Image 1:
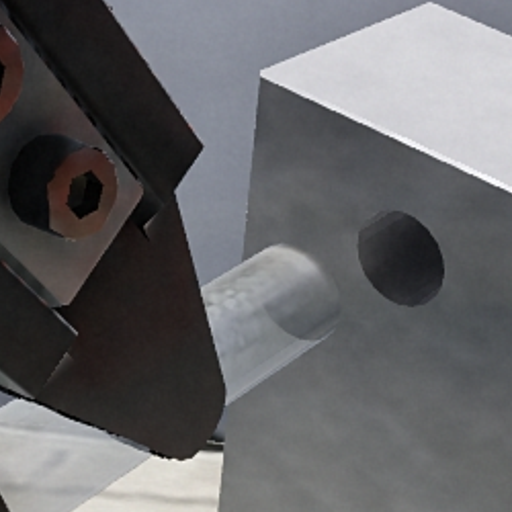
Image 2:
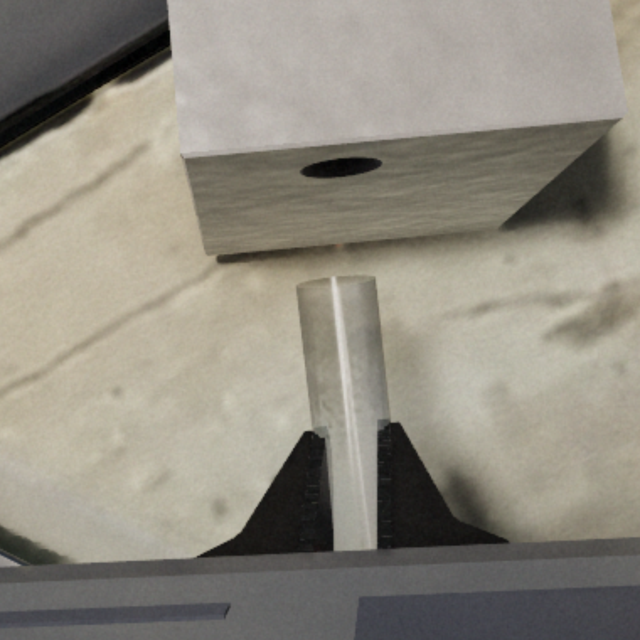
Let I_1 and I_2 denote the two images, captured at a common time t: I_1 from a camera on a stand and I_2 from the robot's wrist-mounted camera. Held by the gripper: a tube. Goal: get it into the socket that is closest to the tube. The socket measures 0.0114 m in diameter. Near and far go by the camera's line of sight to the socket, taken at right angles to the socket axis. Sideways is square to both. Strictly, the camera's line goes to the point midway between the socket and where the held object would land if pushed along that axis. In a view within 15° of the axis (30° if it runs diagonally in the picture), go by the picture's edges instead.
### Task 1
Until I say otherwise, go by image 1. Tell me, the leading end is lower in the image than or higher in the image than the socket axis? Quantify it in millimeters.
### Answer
Higher, 2.9 mm
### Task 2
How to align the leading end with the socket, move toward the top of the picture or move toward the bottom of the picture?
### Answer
Down
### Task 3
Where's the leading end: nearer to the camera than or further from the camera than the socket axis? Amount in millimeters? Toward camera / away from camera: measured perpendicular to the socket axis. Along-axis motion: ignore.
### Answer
Further, 0.5 mm
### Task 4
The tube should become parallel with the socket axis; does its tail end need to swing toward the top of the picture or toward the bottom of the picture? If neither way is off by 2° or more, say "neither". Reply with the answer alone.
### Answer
neither
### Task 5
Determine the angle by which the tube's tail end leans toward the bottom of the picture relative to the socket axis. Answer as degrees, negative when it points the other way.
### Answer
0
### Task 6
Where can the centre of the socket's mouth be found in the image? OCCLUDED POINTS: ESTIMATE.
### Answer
[400, 259]
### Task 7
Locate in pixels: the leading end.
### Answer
[297, 293]
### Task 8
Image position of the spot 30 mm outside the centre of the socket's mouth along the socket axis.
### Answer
[228, 374]
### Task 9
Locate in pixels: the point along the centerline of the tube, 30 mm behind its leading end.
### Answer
[86, 428]
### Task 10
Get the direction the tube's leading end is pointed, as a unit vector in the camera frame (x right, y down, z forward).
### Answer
[0.47, -0.47, 0.75]
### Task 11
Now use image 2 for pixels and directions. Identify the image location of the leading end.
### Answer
[335, 281]
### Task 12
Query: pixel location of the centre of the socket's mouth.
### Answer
[341, 168]
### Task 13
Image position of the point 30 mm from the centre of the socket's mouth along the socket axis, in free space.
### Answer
[365, 386]
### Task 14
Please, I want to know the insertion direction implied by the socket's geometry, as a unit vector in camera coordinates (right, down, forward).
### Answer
[-0.09, -0.97, 0.20]
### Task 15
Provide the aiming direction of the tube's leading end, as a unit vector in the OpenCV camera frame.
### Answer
[-0.10, -0.97, 0.20]
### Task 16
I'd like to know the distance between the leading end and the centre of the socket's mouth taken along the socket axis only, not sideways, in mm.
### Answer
15.9 mm
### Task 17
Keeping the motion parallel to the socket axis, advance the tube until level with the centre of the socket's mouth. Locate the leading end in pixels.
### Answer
[322, 167]
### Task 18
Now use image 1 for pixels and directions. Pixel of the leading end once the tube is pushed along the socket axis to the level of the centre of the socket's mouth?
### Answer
[382, 238]
